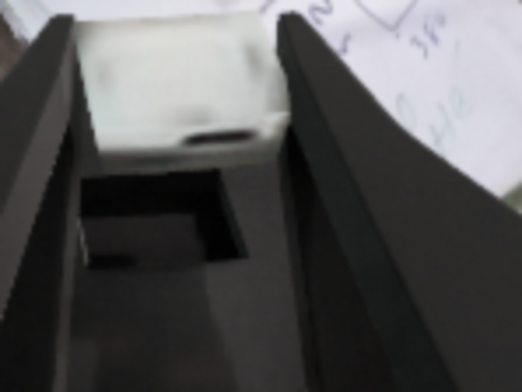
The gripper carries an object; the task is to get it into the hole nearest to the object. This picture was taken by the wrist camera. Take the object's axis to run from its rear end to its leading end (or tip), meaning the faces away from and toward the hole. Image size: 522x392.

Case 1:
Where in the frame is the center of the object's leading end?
(181, 121)

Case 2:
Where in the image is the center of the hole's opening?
(157, 219)

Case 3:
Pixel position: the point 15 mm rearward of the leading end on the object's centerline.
(181, 74)

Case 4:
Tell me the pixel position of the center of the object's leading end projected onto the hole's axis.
(152, 156)

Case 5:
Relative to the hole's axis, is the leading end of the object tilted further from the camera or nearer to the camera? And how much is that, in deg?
Further, 1°

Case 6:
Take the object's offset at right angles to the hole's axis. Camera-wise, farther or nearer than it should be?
Farther

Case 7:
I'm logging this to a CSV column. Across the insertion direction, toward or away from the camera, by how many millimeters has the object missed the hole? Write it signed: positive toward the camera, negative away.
-5
